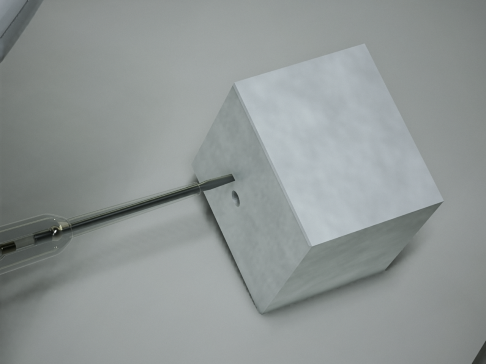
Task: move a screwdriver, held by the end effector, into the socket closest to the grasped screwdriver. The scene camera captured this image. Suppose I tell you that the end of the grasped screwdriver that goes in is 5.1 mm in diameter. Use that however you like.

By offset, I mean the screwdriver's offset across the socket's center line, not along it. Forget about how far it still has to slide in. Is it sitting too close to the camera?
Yes
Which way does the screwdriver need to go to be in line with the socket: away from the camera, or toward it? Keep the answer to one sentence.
It needs to go away from the camera.
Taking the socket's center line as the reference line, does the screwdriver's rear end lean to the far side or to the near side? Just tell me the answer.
Near side
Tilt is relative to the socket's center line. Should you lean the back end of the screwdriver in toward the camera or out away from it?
away
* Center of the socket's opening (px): x=235, y=198
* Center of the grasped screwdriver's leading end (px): x=233, y=177
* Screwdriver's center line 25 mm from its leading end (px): x=167, y=197
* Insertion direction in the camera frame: [0.88, -0.28, 0.38]
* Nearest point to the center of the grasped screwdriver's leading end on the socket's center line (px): x=234, y=199
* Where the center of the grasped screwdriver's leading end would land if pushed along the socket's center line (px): x=235, y=176
